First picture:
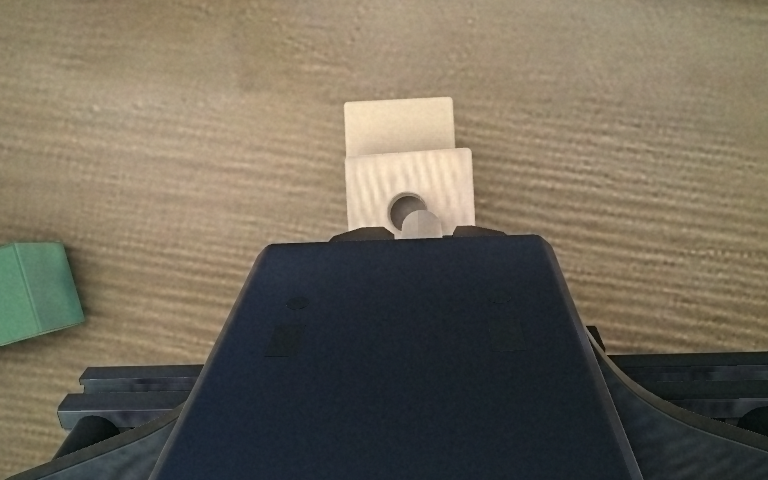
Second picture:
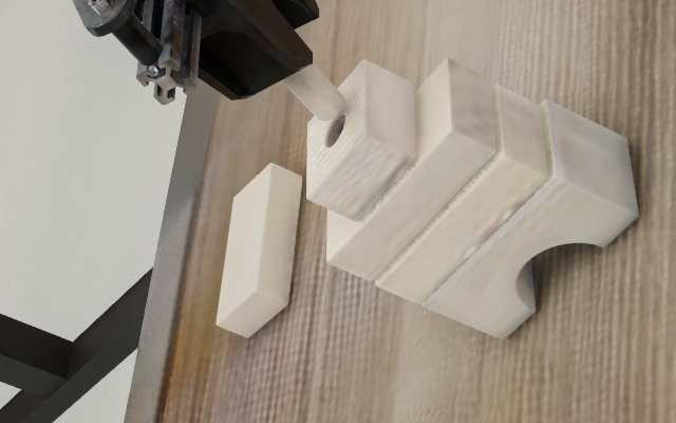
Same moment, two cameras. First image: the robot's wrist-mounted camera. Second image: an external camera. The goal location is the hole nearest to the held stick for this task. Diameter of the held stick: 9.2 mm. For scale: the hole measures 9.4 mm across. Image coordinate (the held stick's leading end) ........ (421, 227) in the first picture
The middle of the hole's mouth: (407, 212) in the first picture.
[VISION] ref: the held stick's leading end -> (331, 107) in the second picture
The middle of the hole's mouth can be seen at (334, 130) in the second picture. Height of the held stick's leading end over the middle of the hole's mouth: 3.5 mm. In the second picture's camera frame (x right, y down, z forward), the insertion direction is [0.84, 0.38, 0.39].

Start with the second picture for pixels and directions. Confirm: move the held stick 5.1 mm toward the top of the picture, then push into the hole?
No. That move goes the wrong way. Swing the held stick's rear end 17 degrees toward the bottom of the picture and 15 degrees further from the camera, pivoting on its leading end. Move the held stick 5.1 mm toward the bottom of the picture. Then slide it straight in.
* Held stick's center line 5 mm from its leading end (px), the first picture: (421, 235)
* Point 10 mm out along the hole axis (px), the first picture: (406, 210)
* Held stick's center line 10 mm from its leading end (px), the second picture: (309, 85)
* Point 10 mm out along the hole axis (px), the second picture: (302, 115)
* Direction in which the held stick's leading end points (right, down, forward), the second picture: [0.58, 0.56, 0.59]
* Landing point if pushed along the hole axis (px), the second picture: (342, 112)
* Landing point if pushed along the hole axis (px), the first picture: (421, 228)
